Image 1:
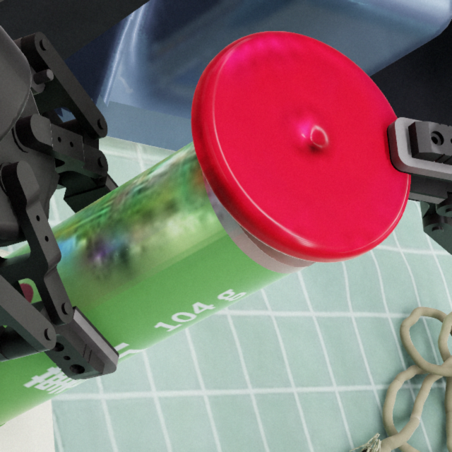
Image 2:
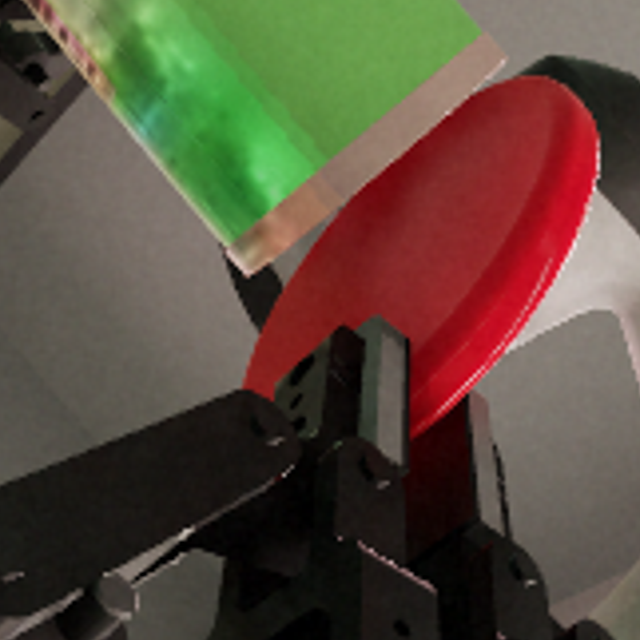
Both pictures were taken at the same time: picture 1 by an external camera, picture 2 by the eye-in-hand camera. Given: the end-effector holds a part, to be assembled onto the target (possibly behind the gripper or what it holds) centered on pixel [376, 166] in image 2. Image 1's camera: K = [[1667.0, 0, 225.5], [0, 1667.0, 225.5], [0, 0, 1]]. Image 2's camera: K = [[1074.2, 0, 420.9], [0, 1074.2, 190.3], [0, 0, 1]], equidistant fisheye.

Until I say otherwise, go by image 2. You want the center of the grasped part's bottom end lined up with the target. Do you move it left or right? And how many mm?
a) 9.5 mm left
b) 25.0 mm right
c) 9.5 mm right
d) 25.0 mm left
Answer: c
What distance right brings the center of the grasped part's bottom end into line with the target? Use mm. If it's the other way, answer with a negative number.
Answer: 9.5
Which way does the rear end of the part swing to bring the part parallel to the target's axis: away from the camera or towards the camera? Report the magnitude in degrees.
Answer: 13.7 degrees towards
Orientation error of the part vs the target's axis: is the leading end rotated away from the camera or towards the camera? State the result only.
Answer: towards
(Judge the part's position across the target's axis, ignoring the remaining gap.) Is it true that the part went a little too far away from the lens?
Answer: Yes
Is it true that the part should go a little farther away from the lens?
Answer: No
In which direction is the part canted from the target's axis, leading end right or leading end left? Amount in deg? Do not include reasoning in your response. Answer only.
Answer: 9.2 degrees left
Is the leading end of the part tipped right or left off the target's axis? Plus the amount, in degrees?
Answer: 9.2 degrees left
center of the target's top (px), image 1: (274, 188)
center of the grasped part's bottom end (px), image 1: (296, 150)
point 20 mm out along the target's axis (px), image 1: (311, 168)
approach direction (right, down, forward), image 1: [-0.71, 0.40, 0.59]
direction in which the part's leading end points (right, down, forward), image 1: [-0.49, 0.39, 0.78]
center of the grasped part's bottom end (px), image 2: (386, 251)
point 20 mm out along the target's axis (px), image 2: (440, 242)
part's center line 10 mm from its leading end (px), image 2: (421, 280)
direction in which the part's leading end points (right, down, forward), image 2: [-0.72, -0.62, -0.32]
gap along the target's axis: 14.5 mm
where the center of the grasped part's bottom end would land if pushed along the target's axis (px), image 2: (340, 196)
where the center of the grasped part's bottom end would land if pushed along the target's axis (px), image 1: (269, 166)
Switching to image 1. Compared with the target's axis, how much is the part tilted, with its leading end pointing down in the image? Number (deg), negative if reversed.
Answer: 5.7
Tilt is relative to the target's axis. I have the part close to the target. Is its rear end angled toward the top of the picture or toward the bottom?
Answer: Top
